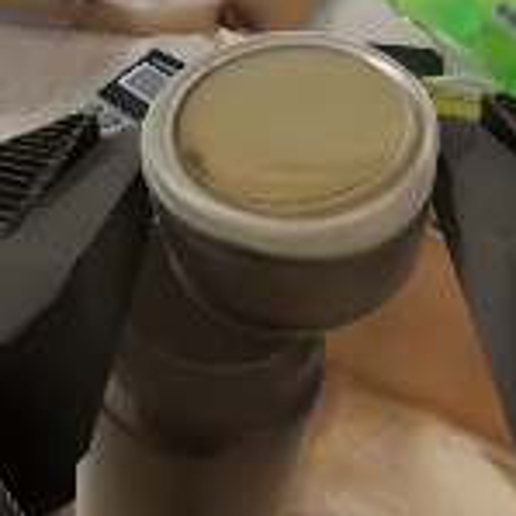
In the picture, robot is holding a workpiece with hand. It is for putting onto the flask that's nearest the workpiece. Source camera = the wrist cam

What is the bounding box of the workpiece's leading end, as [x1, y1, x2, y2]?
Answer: [169, 132, 423, 338]

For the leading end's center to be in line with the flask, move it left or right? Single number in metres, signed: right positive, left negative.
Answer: -0.0156

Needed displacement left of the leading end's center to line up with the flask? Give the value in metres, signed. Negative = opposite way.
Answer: +0.0156

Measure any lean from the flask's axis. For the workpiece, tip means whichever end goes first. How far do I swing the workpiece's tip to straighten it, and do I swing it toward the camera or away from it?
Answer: 14°, toward the camera

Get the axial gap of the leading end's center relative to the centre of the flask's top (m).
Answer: 0.0147 m

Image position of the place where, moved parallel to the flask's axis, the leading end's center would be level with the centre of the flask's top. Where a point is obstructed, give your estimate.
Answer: (285, 264)

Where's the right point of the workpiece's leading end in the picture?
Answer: (424, 228)

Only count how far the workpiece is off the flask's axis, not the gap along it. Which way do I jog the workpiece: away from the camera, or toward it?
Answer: toward

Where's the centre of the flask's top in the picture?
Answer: (217, 281)

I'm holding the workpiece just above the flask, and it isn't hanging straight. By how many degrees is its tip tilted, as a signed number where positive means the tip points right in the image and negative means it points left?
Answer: 11°

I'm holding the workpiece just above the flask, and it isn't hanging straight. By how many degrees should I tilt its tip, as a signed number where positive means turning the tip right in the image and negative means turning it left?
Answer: -11°

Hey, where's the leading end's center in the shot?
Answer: (294, 218)

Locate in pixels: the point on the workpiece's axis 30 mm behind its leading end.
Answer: (289, 128)

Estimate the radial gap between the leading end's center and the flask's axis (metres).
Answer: 0.0186 m
